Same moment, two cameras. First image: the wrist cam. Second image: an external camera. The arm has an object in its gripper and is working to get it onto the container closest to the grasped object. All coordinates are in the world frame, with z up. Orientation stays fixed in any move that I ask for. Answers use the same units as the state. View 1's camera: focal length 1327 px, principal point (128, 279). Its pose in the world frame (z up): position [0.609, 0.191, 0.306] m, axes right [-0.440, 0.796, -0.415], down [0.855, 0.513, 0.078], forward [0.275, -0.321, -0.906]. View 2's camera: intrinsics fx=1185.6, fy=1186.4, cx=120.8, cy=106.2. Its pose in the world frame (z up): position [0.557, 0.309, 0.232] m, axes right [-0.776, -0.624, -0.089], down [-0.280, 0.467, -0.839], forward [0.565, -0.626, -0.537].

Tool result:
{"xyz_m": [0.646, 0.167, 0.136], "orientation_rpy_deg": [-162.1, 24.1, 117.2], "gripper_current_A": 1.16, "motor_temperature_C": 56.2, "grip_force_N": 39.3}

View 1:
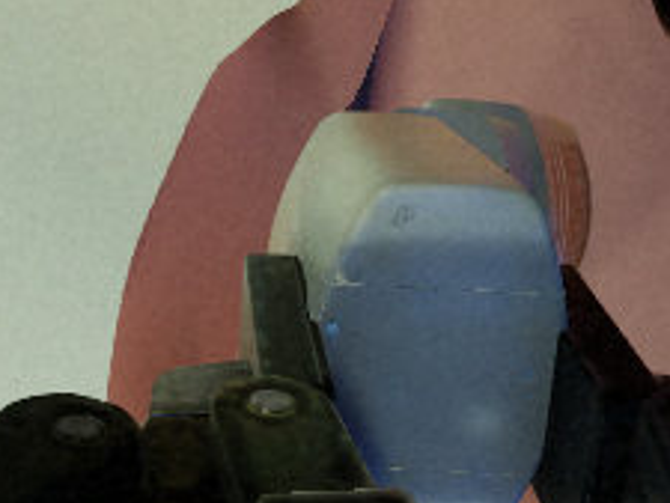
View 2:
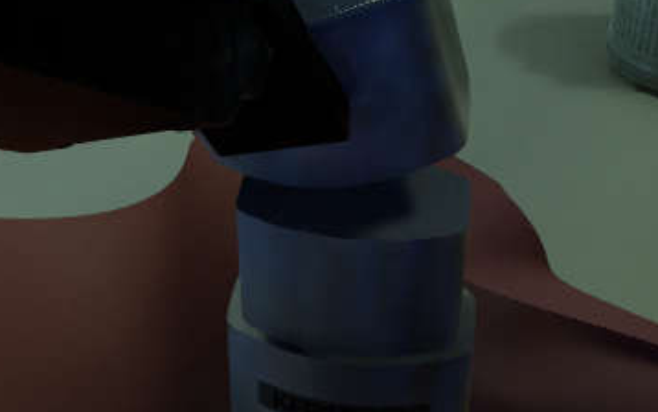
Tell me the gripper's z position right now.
0.136 m
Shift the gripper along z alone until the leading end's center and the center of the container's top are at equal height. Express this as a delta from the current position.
[0.000, 0.000, -0.013]
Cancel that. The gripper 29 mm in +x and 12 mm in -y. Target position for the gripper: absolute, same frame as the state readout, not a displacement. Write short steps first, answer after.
Now at [0.646, 0.167, 0.136]
Move by [0.029, -0.012, 0.000]
x: 0.646 + 0.029 = 0.675
y: 0.167 - 0.012 = 0.155
z: 0.136 + 0.000 = 0.136
Answer: [0.675, 0.155, 0.136]
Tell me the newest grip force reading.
39.3 N
